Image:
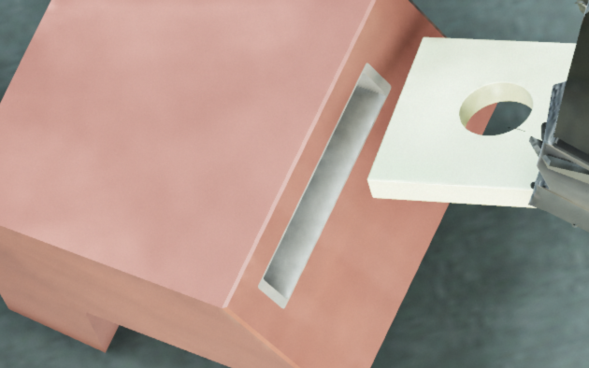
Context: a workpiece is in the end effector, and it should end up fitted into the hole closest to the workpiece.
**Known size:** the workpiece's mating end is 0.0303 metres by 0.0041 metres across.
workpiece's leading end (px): (397, 116)
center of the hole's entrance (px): (325, 186)
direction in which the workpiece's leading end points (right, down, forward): [-0.92, -0.07, 0.38]
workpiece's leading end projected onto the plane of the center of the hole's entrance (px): (351, 100)
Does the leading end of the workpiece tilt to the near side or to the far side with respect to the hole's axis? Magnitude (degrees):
near side, 9°
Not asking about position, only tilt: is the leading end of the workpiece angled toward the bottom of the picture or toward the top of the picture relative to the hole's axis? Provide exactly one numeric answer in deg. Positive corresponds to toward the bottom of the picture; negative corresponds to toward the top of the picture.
15
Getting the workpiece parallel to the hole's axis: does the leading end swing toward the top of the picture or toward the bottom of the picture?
up
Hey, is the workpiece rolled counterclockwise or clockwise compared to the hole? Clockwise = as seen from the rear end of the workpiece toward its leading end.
clockwise
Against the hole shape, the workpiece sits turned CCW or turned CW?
CW
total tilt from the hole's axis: 17°
